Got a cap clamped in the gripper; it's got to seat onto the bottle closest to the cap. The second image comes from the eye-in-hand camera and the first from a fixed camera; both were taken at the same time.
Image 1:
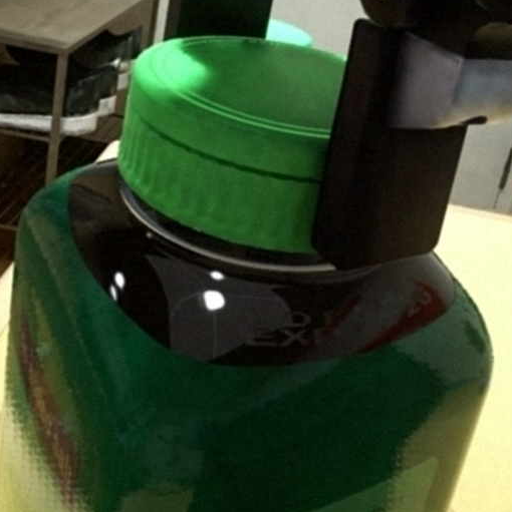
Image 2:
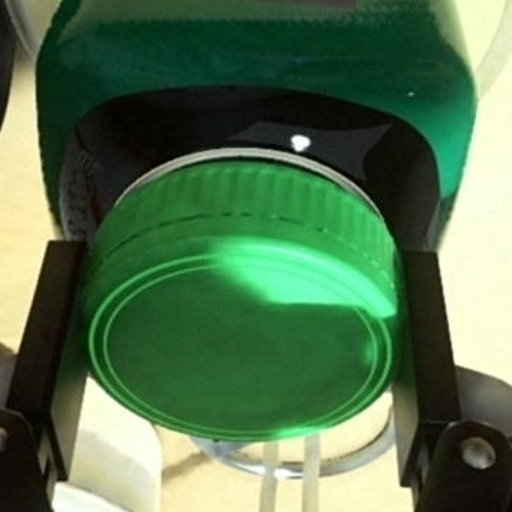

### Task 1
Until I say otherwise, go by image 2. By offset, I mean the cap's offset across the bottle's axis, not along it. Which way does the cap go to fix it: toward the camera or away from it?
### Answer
Toward the camera, 1.0 mm.
